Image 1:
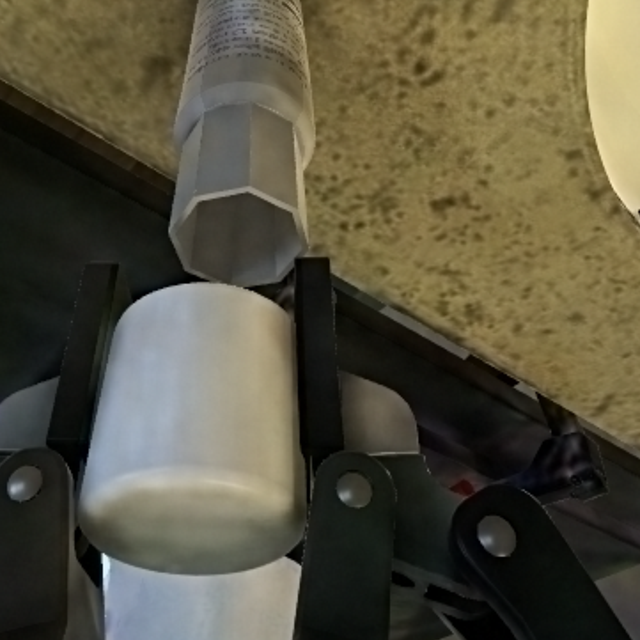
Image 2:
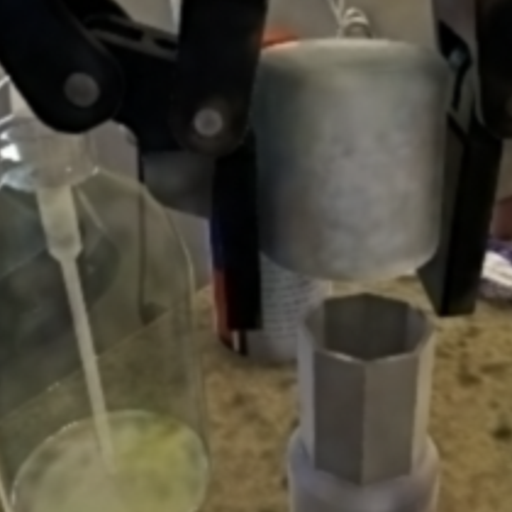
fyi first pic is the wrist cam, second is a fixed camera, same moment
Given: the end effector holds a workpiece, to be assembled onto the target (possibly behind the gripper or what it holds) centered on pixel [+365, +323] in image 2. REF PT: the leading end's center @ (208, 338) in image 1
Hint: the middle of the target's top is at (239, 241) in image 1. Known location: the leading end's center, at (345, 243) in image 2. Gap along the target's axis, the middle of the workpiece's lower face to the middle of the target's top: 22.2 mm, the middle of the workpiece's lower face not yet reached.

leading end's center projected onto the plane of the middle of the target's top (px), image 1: (215, 257)
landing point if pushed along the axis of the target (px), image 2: (344, 337)

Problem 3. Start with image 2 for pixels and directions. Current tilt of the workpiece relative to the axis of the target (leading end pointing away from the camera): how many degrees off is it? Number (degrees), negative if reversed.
+1

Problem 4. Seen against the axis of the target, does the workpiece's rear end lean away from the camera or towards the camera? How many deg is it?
towards, 1 degree
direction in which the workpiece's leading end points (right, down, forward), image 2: [0.02, 0.89, 0.45]
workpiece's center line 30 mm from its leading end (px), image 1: (198, 493)
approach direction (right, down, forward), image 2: [0.03, 0.90, 0.44]
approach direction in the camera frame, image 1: [0.03, -0.62, 0.78]

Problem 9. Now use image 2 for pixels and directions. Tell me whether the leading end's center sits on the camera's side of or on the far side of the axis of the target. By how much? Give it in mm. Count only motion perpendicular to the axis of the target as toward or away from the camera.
camera's side, 5 mm

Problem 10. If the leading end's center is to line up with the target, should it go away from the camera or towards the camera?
away
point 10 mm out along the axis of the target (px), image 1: (237, 275)

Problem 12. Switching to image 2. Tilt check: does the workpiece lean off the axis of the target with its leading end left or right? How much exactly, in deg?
left, 1 degree
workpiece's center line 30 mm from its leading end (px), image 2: (350, 91)
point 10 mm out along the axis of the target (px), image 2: (367, 284)

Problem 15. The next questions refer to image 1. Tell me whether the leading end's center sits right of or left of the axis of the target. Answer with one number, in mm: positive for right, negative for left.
-5

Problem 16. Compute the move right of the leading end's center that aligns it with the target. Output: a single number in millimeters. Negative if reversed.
+5
